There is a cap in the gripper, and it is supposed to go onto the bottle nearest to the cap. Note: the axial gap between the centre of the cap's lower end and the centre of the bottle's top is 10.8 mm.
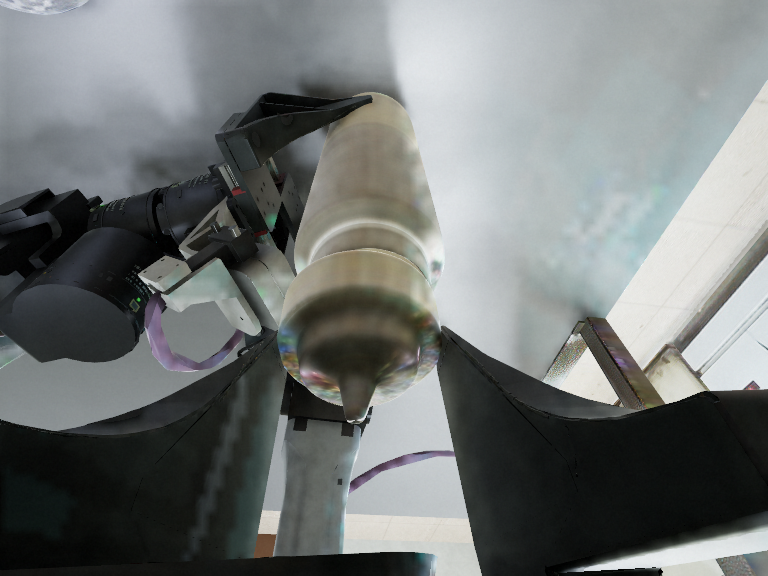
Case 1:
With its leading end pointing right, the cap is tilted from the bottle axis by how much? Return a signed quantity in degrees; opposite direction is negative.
-1
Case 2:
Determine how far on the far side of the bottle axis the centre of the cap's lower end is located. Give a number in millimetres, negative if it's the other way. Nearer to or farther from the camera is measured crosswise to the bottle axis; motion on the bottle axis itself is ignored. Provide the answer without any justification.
-2.6
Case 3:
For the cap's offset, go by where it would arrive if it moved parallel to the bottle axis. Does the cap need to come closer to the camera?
No.
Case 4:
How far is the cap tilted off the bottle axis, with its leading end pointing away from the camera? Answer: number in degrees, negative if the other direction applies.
0
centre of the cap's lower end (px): x=360, y=312
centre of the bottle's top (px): x=369, y=299
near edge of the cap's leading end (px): x=361, y=248
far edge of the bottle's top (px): x=367, y=343
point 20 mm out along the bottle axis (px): x=368, y=333
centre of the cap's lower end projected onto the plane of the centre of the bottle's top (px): x=361, y=294
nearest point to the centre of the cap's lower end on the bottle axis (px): x=369, y=317
